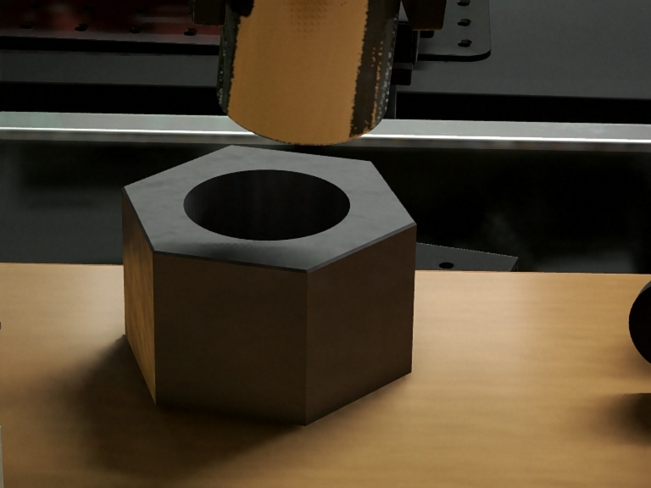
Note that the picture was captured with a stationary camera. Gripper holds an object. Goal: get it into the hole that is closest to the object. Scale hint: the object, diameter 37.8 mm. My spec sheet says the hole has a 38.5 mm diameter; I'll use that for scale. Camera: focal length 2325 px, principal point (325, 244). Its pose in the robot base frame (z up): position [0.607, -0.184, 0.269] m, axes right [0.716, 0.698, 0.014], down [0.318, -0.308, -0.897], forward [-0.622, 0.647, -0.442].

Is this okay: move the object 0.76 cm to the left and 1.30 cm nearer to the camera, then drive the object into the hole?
Not yet. That move goes the wrong way. Tilt the object's top 5 degrees to the left and 9 degrees further from the camera, pivoting on its bottom. Shift the object 0.76 cm to the left and 1.30 cm further from the camera. Then slide it straight in.
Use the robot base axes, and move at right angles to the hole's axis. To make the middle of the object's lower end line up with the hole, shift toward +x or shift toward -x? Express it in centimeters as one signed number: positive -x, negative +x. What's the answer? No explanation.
+1.45
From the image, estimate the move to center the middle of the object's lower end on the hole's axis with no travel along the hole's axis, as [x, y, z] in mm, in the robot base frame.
[-14.5, 3.8, 0.0]
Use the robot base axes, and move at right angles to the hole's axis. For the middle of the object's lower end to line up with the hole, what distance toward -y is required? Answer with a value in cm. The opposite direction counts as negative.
-0.38
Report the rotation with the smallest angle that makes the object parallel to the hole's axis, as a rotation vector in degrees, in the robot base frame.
[-3, -9, 0]
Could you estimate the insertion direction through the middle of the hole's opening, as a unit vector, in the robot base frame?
[0.00, 0.00, -1.00]
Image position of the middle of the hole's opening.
(266, 204)
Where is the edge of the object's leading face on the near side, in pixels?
(300, 147)
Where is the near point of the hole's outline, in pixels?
(266, 240)
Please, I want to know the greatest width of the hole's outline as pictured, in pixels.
167 px
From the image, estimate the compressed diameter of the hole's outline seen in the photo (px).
71 px
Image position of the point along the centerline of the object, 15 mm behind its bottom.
(307, 42)
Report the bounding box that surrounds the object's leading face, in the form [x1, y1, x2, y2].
[215, 57, 385, 148]
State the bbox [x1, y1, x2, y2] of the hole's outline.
[183, 169, 350, 240]
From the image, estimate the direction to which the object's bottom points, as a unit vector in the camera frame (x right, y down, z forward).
[-0.10, 0.82, 0.57]
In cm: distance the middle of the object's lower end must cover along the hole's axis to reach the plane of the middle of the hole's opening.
3.11 cm
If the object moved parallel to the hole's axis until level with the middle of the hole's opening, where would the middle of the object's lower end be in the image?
(299, 228)
